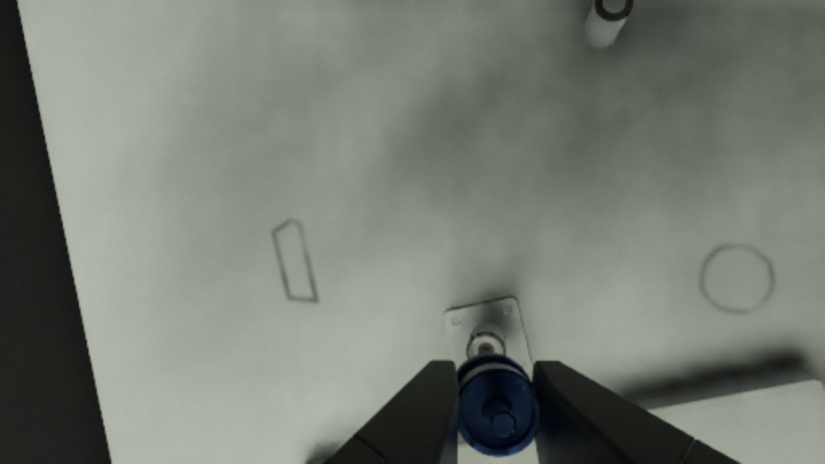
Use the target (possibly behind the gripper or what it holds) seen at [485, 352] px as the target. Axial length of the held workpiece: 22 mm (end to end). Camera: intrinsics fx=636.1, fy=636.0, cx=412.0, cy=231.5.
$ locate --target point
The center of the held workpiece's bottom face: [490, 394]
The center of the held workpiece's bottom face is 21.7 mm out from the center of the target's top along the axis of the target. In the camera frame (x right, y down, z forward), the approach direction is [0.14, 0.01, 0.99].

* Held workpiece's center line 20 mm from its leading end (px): [501, 420]
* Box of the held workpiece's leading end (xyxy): [449, 352, 531, 436]
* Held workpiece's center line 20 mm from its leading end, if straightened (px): [487, 427]
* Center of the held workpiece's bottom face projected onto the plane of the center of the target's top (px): [492, 368]
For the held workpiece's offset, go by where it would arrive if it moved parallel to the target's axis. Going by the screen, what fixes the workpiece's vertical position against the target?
Bring it higher
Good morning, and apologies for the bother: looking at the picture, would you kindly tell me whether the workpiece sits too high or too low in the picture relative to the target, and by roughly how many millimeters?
Too low, by 3.5 mm
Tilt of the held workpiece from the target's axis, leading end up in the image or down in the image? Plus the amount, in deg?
Down, 3°
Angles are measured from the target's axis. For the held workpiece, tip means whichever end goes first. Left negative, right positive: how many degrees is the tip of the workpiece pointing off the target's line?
-6°
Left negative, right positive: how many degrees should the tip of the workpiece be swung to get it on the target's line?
6°
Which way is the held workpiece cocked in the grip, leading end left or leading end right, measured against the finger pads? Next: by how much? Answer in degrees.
Right, 1°
